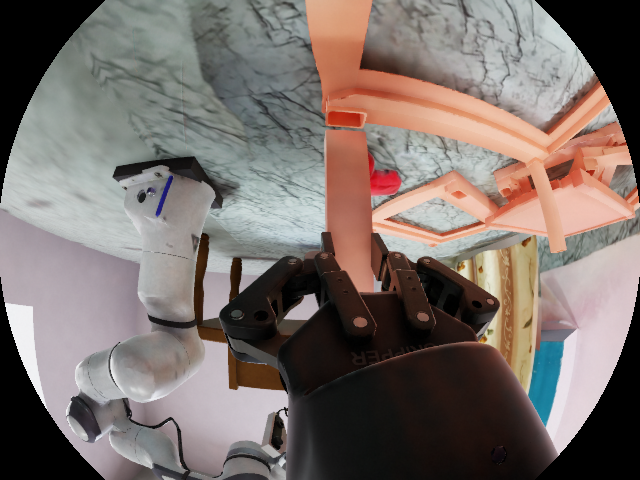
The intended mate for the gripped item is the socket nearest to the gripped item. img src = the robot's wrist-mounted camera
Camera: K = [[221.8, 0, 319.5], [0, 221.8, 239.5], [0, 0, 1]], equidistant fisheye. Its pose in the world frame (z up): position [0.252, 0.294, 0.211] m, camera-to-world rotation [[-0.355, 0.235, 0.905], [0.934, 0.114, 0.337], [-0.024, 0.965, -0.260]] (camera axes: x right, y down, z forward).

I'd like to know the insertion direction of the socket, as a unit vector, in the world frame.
[0.00, 0.00, -1.00]
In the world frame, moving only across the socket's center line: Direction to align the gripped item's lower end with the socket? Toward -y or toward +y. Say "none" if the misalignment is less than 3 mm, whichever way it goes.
+y
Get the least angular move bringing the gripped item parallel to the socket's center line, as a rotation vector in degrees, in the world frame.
[4, -7, 0]
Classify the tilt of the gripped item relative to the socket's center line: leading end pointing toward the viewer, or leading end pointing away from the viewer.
Toward
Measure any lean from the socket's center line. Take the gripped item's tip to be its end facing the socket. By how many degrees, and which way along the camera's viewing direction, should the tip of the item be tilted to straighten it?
9° away from the camera
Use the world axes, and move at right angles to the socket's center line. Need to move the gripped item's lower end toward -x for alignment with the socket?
No
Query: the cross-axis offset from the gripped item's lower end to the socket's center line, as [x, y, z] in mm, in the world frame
[5.5, 5.3, 0.0]
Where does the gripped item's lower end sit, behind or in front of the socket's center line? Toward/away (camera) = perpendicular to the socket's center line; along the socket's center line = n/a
In front
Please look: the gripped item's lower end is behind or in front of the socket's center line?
In front
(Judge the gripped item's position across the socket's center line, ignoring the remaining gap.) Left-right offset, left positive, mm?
2.1 mm
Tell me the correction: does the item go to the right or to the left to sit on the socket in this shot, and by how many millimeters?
To the right, 2.1 millimeters
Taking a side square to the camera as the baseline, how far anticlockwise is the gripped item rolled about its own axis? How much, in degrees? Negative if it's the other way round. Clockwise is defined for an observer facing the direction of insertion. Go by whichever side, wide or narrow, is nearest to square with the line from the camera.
-10
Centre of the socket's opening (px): [345, 119]
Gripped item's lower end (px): [344, 136]
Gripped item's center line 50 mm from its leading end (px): [347, 186]
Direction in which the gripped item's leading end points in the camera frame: [0.00, -0.99, 0.12]
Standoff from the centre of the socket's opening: 31.0 mm
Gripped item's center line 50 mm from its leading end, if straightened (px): [346, 182]
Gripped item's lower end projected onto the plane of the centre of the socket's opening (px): [343, 114]
